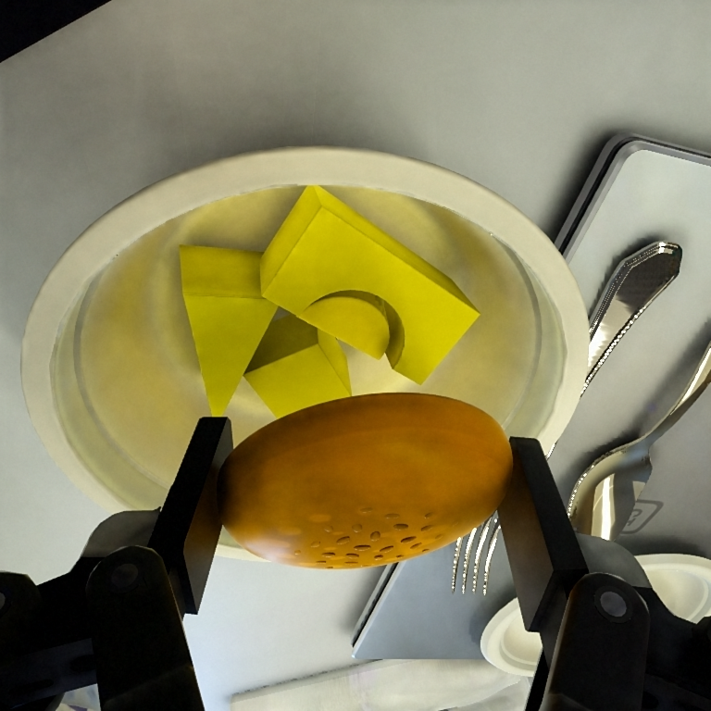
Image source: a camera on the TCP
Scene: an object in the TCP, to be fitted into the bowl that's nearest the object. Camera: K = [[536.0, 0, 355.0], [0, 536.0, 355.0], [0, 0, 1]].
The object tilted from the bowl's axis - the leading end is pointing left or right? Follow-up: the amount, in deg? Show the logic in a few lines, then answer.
Leading end at (362, 473)
10 mm back along its center line: (369, 512)
If it were straight, that would be at (367, 508)
The difference has a component of 1.1 px right
At about 4.31 px/mm, that's 1.1 / 4.31 = 0.3 mm
Its tail end leans asin(0.3 / 10) = 2° that way, so its leading end points left
Answer: left, 2°

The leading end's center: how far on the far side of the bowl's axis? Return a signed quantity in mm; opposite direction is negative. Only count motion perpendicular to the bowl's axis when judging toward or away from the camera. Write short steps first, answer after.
Leading end at (362, 473), bowl at (320, 420)
Gap along the axis ≈ 25.6 mm
Pushed straight in, it lands at (352, 399)
Its miss has a component of 17.0 px closer to the camera
Scale that way ≈ 2.47 px/mm
Offset = 17.0 / 2.47 = 6.9 mm
Answer: -6.9

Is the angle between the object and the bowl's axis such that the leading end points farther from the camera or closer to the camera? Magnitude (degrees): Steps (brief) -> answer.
If it were straight, the object would be seen about 52° from end-on
It's seen about 64° from end-on
Its tail end leans 64 - 52 = 12° farther from the camera, so its leading end points closer to the camera
Answer: closer, 12°
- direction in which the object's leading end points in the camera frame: [-0.13, -0.77, 0.62]
